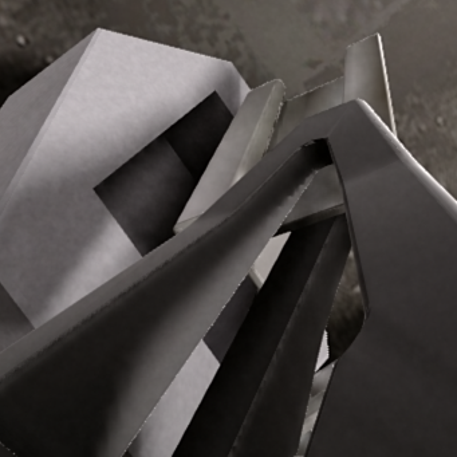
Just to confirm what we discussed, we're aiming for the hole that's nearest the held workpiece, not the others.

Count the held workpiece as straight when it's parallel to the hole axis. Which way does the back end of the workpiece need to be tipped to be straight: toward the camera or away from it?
The back end needs to be tipped toward the camera.

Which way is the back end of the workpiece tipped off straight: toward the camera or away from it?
The back end is tipped away from the camera.

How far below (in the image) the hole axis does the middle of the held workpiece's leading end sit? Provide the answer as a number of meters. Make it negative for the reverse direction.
0.008

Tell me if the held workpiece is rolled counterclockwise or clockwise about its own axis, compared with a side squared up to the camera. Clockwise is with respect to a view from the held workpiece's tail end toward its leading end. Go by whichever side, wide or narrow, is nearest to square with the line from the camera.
Counterclockwise

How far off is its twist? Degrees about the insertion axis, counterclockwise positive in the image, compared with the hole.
+8.4

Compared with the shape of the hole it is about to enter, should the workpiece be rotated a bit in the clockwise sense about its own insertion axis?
Yes

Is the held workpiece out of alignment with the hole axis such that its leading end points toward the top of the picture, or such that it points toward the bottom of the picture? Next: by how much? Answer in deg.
Up, 5.3°

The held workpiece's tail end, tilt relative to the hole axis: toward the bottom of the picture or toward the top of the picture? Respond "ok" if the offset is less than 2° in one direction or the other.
Down

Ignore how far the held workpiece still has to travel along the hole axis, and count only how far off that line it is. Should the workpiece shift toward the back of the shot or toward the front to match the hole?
Toward the front

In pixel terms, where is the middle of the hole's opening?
(218, 197)

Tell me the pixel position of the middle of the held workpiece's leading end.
(262, 210)

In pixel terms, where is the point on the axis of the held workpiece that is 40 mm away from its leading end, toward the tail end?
(394, 161)

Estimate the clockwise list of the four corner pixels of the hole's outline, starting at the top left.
(92, 188), (215, 89), (292, 202), (224, 370)

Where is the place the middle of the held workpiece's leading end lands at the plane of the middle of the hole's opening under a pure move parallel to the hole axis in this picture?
(238, 222)

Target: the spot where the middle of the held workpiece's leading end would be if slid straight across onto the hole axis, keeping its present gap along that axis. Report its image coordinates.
(242, 184)

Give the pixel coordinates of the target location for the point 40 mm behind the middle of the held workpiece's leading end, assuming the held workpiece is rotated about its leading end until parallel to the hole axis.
(385, 149)
